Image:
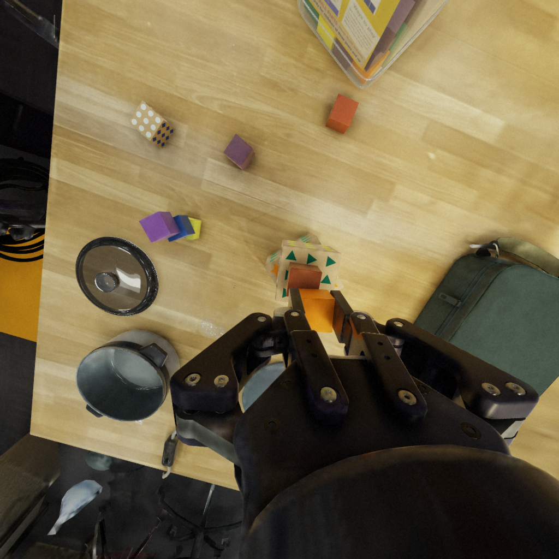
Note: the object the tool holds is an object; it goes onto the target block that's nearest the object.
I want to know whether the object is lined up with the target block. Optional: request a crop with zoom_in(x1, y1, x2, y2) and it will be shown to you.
zoom_in(250, 240, 370, 360)
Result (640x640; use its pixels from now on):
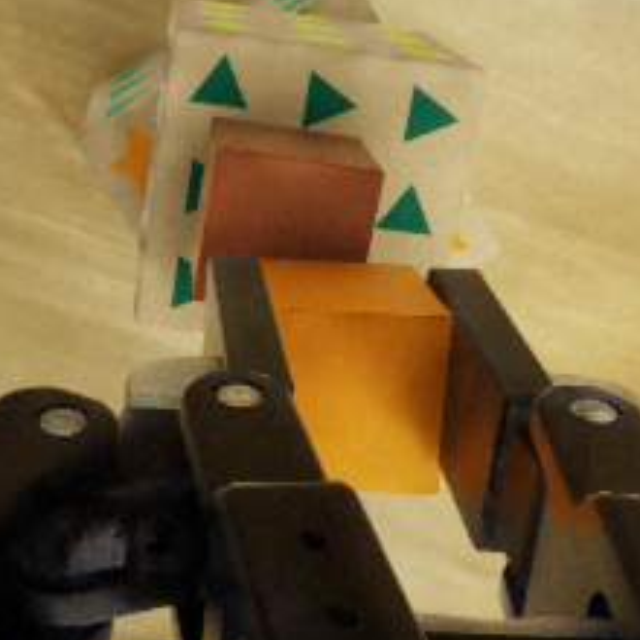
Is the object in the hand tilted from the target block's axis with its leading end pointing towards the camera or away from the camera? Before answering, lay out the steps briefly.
If it were straight, the object would be seen about 23° from end-on
It's seen about 21° from end-on
Its rear end leans 23 - 21 = 2° towards the camera, so its leading end points away from the camera
Final answer: away
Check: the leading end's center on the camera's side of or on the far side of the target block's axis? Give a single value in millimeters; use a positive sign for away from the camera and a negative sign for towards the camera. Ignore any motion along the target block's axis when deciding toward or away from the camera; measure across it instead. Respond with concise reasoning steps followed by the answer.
Leading end at (323, 340), target block at (287, 237)
Gap along the axis ≈ 3.4 mm
Pushed straight on, it lands at (321, 332)
Its miss has a component of 100.4 px away from the camera
Scale that way ≈ 6.16 px/mm
Offset = 100.4 / 6.16 = 16.3 mm
Final answer: 16.3
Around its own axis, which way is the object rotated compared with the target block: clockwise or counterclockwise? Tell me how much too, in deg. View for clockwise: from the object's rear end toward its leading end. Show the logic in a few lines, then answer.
Across its leading end, its midline runs from (240, 337) to (405, 344)
Matched to the target block, that would run from (241, 329) to (404, 351)
So it's rolled about 6° counterclockwise
Final answer: counterclockwise, 6°
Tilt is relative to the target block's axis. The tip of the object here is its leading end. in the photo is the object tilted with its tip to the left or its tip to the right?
left
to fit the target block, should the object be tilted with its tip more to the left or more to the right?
right
